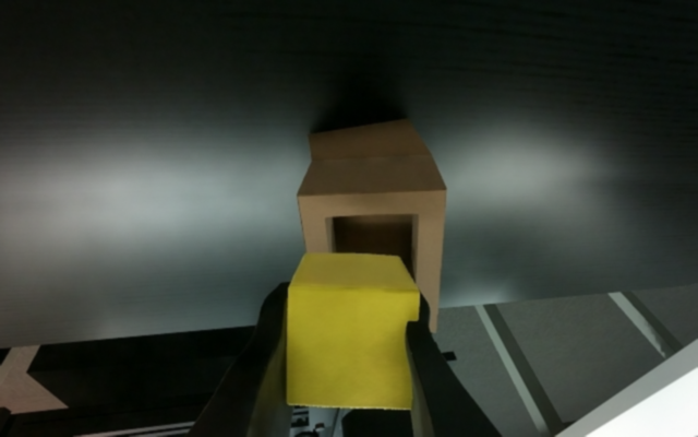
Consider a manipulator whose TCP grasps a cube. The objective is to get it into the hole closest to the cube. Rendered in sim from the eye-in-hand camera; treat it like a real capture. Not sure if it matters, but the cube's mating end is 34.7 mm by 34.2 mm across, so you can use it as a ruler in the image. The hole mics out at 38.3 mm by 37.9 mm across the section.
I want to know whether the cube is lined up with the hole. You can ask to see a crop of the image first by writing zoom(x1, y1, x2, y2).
zoom(200, 97, 540, 437)
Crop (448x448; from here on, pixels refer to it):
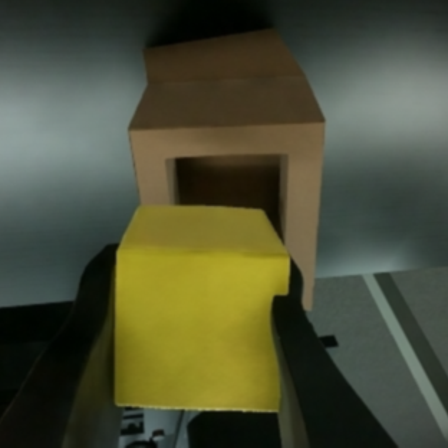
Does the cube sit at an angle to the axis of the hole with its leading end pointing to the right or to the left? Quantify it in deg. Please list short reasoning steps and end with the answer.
Leading end at [199, 265]
30 mm back along its center line: [196, 321]
If it were straight, that would be at [191, 361]
The difference has a component of 4.3 px to the right
At about 4.68 px/mm, that's 4.3 / 4.68 = 0.9 mm
Its tail end leans asin(0.9 / 30) = 2° that way, so its leading end points to the left
Final answer: 2° left
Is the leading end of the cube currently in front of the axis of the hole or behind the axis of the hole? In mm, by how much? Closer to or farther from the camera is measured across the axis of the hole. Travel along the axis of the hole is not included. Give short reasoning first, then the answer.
Leading end at [199, 265], hole at [227, 205]
Gap along the axis ≈ 27.7 mm
Pushed straight in, it lands at [203, 206]
Its miss has a component of 2.1 px away from the viewer
Scale that way ≈ 2.5 px/mm
Offset = 2.1 / 2.5 = 0.8 mm
Final answer: 0.8 mm behind
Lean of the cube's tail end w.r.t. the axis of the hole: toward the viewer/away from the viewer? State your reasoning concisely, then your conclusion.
If it were straight, the cube would be seen about 43° from end-on
It's seen about 22° from end-on
Its tail end leans 43 - 22 = 21° toward the viewer, so its leading end points away from the viewer
Final answer: Toward
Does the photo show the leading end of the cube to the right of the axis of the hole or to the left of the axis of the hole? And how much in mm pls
7.9 mm left
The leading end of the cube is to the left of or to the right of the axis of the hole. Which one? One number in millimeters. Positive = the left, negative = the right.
7.9
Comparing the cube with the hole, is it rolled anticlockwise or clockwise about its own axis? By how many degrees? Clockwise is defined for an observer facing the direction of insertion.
5° clockwise
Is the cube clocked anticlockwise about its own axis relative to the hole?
No
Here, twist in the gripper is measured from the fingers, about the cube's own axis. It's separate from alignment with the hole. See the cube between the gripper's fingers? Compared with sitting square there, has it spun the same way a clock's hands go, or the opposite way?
It has spun the same way as a clock's hands, by 5°.
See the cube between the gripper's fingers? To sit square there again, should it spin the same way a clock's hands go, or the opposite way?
It should spin the opposite way to a clock's hands, by 5°.
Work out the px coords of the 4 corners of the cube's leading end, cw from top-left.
[137, 203], [264, 207], [258, 325], [136, 321]
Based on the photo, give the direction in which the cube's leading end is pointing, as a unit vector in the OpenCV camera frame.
[0.02, -0.16, 0.99]
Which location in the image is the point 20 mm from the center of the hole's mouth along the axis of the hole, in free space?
[227, 246]
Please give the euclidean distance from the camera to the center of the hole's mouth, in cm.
14.8 cm
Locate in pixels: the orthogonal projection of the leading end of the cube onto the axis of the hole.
[227, 264]
